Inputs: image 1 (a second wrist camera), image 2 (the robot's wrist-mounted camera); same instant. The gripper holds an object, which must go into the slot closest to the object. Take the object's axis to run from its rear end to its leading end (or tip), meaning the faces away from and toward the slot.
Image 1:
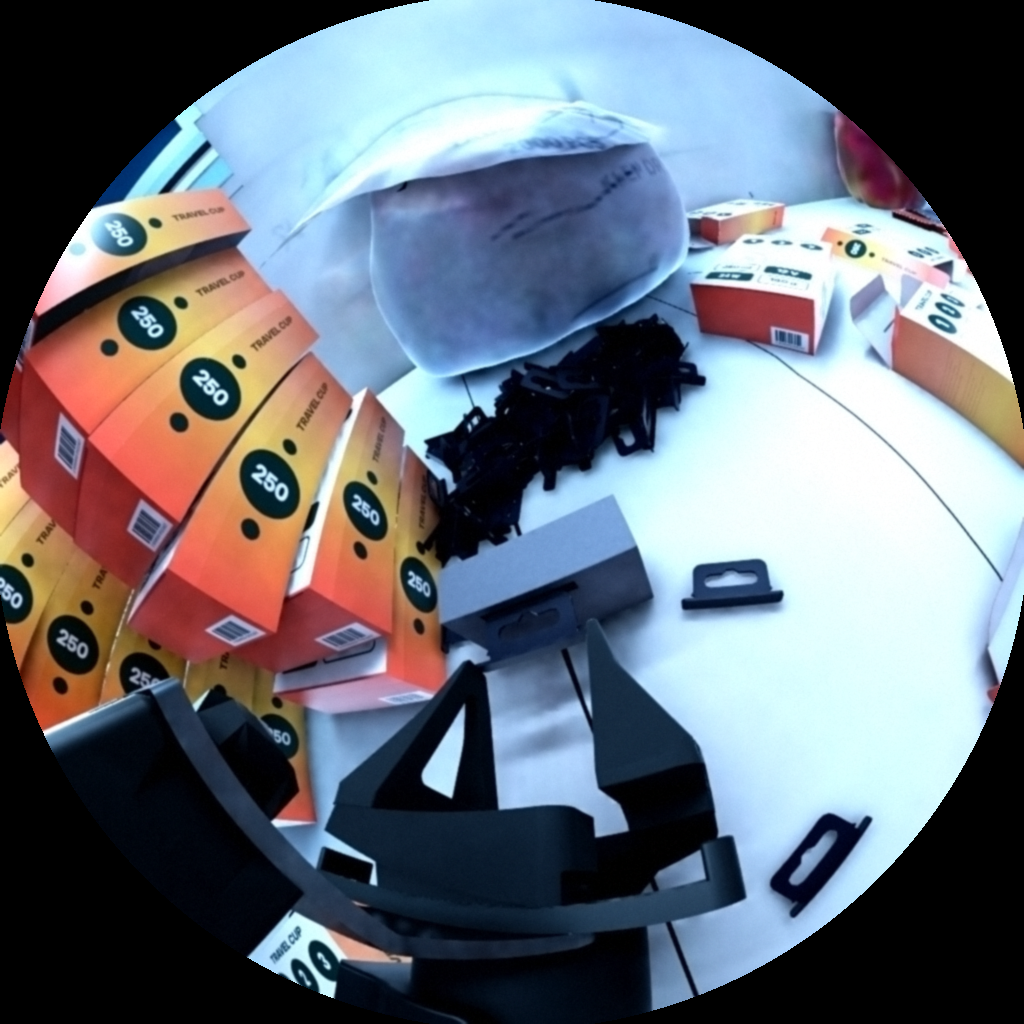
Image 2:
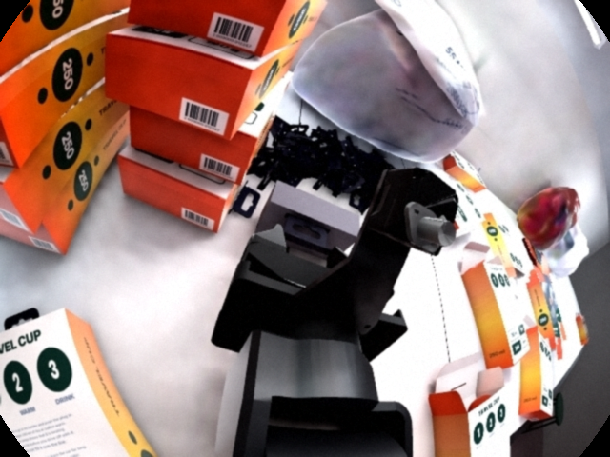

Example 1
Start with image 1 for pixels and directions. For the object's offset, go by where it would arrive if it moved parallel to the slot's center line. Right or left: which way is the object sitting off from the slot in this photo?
left
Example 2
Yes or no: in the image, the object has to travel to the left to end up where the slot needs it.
No
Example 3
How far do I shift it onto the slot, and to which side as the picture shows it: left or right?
1 mm to the right
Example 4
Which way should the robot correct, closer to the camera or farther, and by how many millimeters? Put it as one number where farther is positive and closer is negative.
+2 mm
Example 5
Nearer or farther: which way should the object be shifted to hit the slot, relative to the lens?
Farther
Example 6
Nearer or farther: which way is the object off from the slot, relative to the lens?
Nearer
